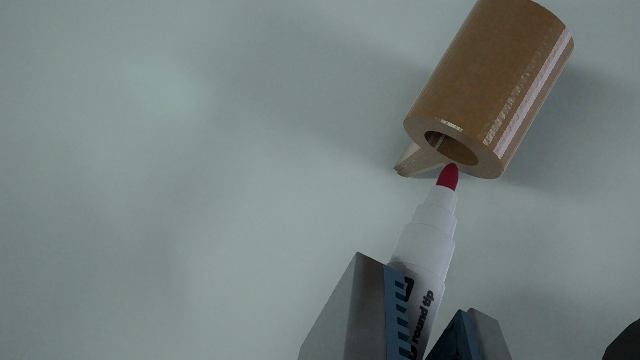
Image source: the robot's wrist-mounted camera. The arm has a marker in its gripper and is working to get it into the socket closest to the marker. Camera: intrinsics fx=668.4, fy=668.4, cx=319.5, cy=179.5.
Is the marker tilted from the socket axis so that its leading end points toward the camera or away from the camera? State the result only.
away
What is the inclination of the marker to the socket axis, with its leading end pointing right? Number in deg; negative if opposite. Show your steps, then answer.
Leading end at [453, 164]
30 mm back along its center line: [409, 291]
If it were straight, that would be at [381, 286]
The difference has a component of 26.3 px right
At about 5.15 px/mm, that's 26.3 / 5.15 = 5.1 mm
Its back end leans asin(5.1 / 30) = 10° that way, so its leading end points left
Final answer: -10
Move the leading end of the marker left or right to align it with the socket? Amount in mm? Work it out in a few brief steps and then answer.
Leading end at [453, 164], socket at [450, 148]
Gap along the axis ≈ 2.8 mm
Pushed straight in, it lands at [459, 153]
Its miss has a component of 10.1 px right
Scale that way ≈ 4.76 px/mm
Offset = 10.1 / 4.76 = 2.1 mm
Final answer: left, 2.1 mm
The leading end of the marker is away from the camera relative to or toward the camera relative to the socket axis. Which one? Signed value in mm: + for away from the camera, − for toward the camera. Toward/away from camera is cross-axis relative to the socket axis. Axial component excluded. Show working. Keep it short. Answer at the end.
Leading end at [453, 164], socket at [450, 148]
Gap along the axis ≈ 2.8 mm
Pushed straight in, it lands at [459, 153]
Its miss has a component of 0.4 px toward the camera
Scale that way ≈ 1.53 px/mm
Offset = 0.4 / 1.53 = 0.3 mm
Final answer: -0.3
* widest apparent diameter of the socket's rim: 61 px
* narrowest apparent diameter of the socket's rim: 20 px
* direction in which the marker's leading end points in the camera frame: [0.37, -0.83, 0.43]
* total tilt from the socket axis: 17°
